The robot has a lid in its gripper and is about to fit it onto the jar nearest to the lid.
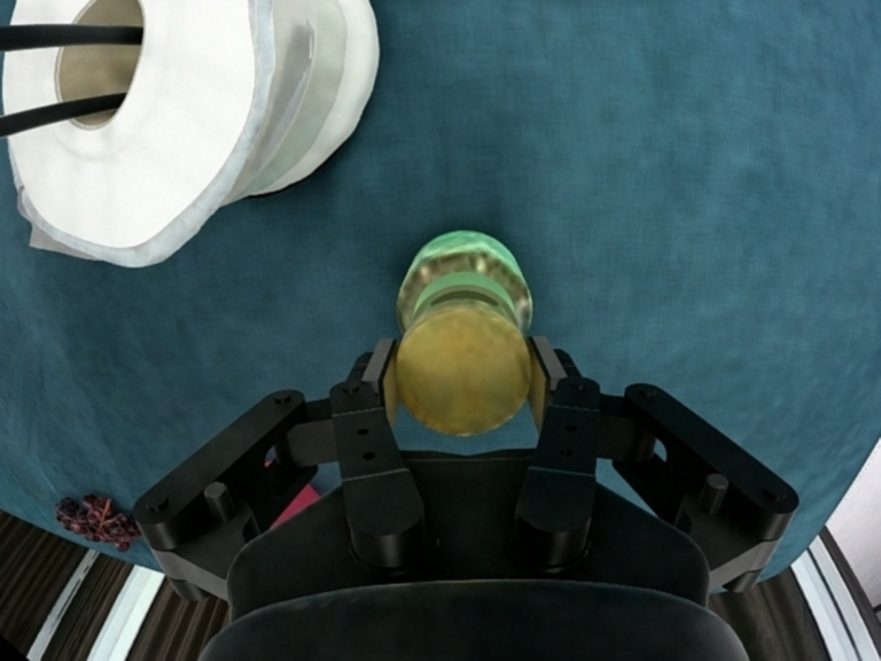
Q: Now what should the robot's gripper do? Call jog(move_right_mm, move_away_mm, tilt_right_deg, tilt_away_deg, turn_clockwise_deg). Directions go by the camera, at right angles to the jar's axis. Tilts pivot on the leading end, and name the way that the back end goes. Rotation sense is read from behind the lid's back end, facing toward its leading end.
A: jog(0.4, -3.5, -1, 10, 0)
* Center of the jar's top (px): [464, 334]
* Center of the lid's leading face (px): [462, 360]
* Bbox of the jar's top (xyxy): [410, 284, 518, 379]
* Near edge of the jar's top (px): [464, 284]
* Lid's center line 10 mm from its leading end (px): [463, 371]
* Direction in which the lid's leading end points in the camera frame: [0.04, -0.31, 0.95]
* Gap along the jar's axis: 13.9 mm
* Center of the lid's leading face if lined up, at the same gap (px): [464, 352]
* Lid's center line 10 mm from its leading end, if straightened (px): [462, 376]
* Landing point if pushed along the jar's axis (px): [463, 342]
